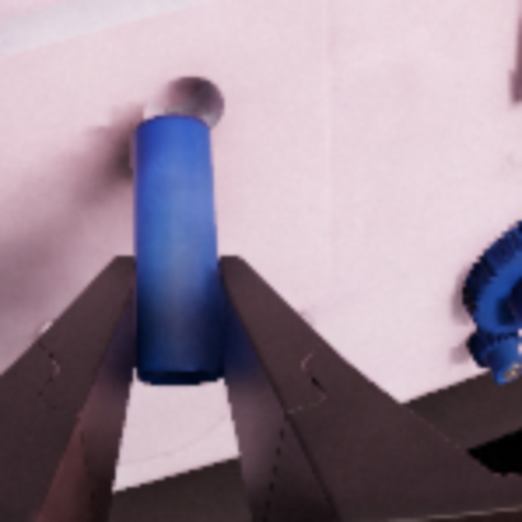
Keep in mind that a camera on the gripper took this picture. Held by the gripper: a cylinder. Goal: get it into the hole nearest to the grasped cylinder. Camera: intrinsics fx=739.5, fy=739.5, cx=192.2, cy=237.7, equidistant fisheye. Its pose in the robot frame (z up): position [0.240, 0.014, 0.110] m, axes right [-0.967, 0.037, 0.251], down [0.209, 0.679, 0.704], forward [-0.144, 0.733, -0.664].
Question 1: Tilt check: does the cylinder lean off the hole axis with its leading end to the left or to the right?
right

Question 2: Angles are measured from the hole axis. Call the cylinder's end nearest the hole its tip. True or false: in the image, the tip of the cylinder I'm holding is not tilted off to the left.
True

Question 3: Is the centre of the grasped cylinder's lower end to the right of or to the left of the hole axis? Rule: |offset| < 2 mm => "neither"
left

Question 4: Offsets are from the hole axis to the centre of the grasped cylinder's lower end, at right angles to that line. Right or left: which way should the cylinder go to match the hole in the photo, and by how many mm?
Right, 4.0 mm

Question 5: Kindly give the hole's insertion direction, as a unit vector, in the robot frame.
[0.00, 0.00, -1.00]

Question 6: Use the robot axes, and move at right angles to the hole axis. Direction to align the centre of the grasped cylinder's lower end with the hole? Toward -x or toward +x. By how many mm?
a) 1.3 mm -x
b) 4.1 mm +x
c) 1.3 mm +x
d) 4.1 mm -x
d

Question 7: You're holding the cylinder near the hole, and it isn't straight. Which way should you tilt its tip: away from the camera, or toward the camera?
away

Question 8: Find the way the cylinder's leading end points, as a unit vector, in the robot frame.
[-0.21, -0.36, -0.91]

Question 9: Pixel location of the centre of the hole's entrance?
[184, 111]

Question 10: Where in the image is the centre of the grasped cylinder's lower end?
[171, 132]

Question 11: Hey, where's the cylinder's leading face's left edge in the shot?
[133, 137]

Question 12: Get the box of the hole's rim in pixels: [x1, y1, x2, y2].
[145, 77, 223, 143]

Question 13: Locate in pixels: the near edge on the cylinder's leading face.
[159, 113]

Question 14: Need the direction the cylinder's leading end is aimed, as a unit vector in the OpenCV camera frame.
[-0.04, -0.93, 0.37]

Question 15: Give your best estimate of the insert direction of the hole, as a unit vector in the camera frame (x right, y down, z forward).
[-0.25, -0.70, 0.66]

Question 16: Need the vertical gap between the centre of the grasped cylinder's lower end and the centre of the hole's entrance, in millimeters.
5.8 mm

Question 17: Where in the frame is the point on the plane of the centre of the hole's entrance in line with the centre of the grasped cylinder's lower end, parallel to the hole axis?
[165, 115]

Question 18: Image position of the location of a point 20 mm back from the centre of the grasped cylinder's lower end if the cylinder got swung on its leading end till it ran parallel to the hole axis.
[197, 199]

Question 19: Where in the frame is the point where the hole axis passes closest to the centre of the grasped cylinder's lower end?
[191, 128]
